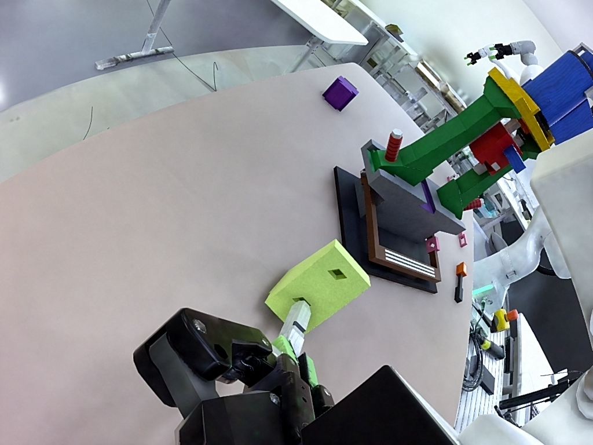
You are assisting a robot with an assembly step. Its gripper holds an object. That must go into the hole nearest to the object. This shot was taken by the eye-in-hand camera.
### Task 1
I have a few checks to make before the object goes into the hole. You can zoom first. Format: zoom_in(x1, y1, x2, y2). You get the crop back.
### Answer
zoom_in(250, 270, 350, 370)
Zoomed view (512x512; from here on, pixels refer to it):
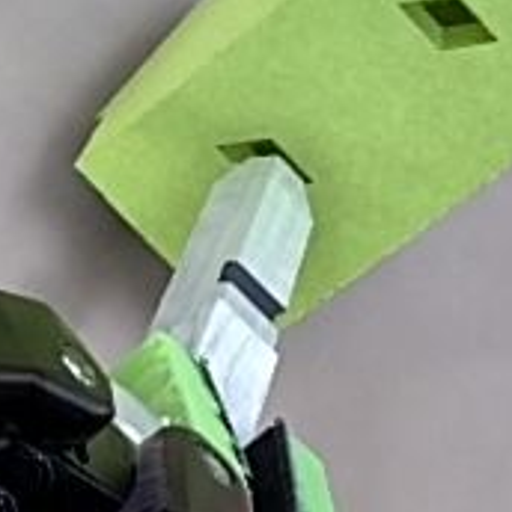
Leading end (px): (276, 169)
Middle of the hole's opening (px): (264, 164)
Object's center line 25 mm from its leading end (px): (248, 243)
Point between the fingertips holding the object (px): (186, 444)
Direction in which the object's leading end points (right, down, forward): [0.19, -0.22, 0.96]
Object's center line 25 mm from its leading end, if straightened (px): (254, 238)
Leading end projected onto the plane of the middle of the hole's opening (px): (280, 155)
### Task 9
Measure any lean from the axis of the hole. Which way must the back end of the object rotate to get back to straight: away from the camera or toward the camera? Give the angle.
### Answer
Toward the camera, 2.7°
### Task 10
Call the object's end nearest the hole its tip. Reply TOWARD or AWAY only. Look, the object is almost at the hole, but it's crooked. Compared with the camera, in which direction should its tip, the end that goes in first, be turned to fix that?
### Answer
AWAY
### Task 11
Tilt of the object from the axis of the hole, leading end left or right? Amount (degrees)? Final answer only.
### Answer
1.4° right
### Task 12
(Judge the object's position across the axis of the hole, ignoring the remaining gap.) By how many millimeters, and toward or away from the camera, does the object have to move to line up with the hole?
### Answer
3 mm away from the camera.
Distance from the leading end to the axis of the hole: 3 mm
